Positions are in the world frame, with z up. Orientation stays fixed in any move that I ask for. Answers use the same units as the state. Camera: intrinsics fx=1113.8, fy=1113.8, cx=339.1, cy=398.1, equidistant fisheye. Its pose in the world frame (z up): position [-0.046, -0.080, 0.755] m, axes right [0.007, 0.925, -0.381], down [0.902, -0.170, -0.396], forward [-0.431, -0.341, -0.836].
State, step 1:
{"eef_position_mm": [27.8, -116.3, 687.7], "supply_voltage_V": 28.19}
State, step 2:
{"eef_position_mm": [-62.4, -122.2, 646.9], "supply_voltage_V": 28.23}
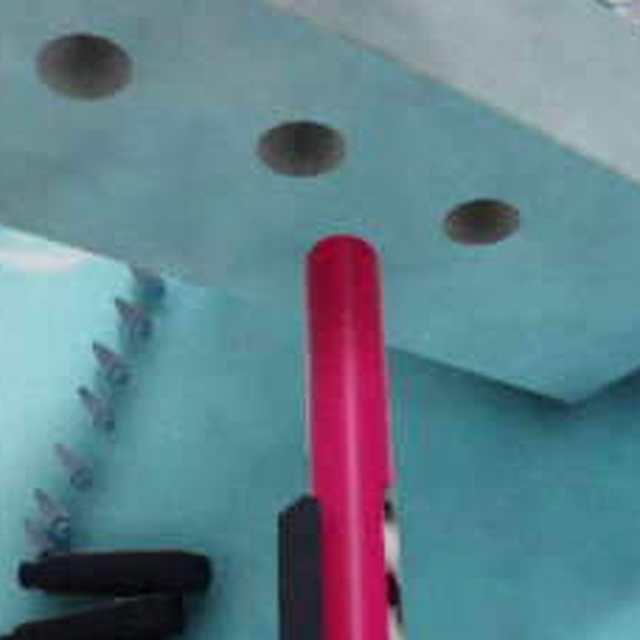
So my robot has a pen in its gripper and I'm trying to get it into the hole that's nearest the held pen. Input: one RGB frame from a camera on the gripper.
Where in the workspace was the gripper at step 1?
[27.8, -116.3, 687.7]
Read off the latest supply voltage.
28.23 V
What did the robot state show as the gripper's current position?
[-62.4, -122.2, 646.9]
